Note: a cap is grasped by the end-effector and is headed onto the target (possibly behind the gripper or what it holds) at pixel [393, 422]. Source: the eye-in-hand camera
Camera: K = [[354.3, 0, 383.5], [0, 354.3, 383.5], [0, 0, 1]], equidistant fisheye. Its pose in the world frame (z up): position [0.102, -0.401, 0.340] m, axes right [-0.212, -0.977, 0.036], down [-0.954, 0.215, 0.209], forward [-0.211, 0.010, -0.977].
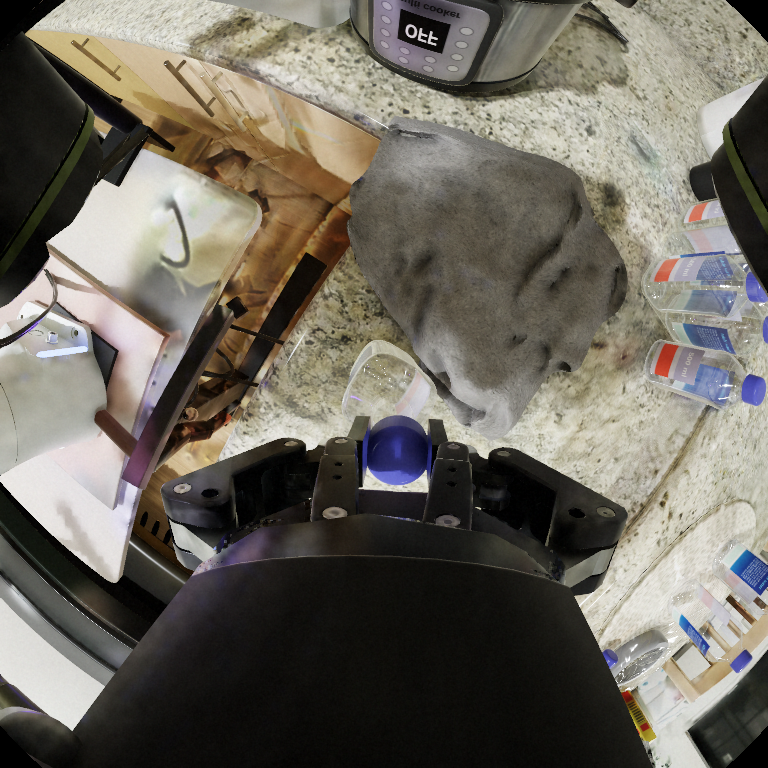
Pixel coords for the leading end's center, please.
[397, 443]

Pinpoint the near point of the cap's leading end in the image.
[392, 415]

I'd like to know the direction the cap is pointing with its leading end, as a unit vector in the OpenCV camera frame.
[0.05, -0.20, 0.98]

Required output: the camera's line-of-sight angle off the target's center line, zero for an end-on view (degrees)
19°

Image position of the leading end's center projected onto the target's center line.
[397, 440]

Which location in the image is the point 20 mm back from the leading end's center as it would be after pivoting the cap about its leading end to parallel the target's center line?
[400, 459]

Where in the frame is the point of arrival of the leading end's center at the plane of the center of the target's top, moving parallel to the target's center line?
[393, 425]

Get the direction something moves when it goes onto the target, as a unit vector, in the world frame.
[0.00, 0.00, -1.00]

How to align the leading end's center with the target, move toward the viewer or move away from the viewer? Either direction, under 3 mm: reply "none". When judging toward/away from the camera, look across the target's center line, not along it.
none

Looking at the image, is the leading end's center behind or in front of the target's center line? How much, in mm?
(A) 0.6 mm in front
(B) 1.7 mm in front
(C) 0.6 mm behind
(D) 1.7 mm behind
D

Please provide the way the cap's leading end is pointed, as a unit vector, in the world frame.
[-0.02, -0.08, -1.00]

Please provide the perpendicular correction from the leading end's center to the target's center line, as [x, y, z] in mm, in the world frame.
[1.7, -0.4, 0.0]

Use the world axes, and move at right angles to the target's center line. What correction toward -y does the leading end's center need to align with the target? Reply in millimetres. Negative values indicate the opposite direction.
0.4

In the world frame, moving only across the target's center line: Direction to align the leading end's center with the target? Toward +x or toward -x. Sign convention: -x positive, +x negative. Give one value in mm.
-1.7
